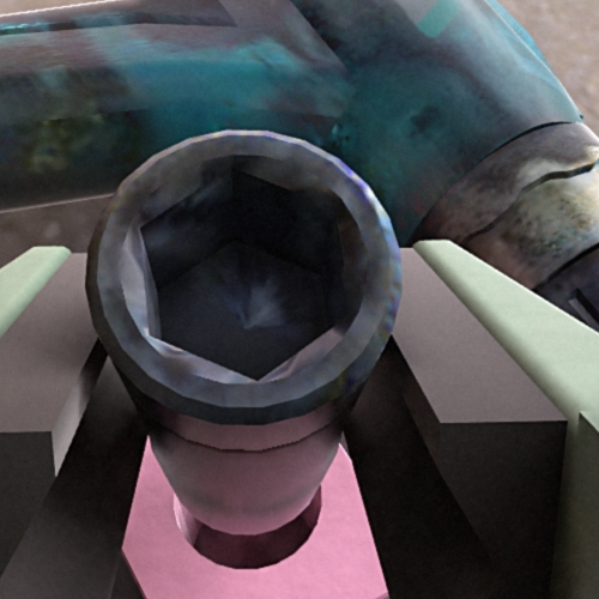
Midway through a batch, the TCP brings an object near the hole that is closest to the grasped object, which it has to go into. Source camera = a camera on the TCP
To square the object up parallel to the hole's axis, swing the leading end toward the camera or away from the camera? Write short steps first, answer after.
If it were straight, the object would be seen about 23° from end-on
It's seen about 10° from end-on
Its top leans 23 - 10 = 13° toward the camera, so its leading end points away from the camera
=> Toward
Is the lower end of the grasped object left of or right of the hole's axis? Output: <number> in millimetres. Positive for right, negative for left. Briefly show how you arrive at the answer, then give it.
Leading end at (245, 456), hole at (247, 496)
Gap along the axis ≈ 16.6 mm
Pushed straight in, it lands at (250, 496)
Its miss has a component of 2.5 px right
Scale that way ≈ 6.06 px/mm
Offset = 2.5 / 6.06 = 0.4 mm
=> 0.4
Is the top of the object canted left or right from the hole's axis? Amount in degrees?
Right, 1°
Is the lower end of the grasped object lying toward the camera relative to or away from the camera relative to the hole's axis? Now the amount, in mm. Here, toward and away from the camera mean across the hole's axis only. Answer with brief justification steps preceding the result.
Leading end at (245, 456), hole at (247, 496)
Gap along the axis ≈ 16.6 mm
Pushed straight in, it lands at (250, 496)
Its miss has a component of 0.3 px away from the camera
Scale that way ≈ 5.72 px/mm
Offset = 0.3 / 5.72 = 0.1 mm
=> Away, 0.1 mm
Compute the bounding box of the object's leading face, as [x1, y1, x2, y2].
[166, 380, 323, 535]
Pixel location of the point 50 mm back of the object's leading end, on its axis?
(244, 363)
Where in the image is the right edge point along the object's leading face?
(323, 446)
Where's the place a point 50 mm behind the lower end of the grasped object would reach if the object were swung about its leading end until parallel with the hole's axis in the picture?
(222, 258)
